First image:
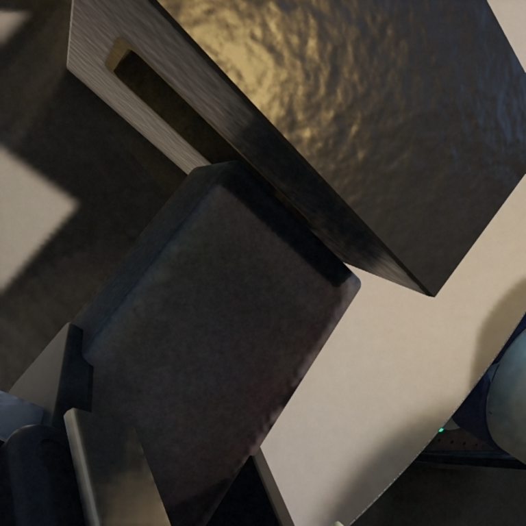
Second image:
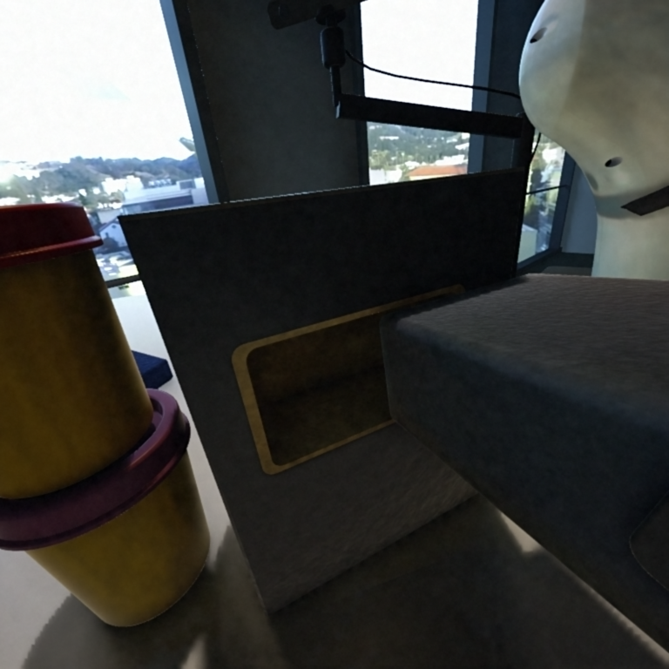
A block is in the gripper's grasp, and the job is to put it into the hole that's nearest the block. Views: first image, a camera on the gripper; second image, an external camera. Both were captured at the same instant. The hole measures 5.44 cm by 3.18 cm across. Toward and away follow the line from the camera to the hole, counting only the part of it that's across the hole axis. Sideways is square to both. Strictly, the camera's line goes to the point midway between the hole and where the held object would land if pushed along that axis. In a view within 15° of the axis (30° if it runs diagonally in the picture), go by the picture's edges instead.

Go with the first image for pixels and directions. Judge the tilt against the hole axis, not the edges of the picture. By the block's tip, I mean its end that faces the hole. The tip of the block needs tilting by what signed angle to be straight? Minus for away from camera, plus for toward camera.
+7°
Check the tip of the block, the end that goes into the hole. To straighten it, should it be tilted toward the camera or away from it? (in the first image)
Toward the camera
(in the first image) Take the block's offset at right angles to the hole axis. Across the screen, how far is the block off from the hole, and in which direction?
26.3 mm to the right
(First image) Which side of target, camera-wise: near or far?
Far.
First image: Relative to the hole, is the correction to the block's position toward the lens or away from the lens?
Toward the lens
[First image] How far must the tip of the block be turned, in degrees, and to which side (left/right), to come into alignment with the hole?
2 degrees, right
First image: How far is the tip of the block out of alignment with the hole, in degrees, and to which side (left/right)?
2 degrees, left
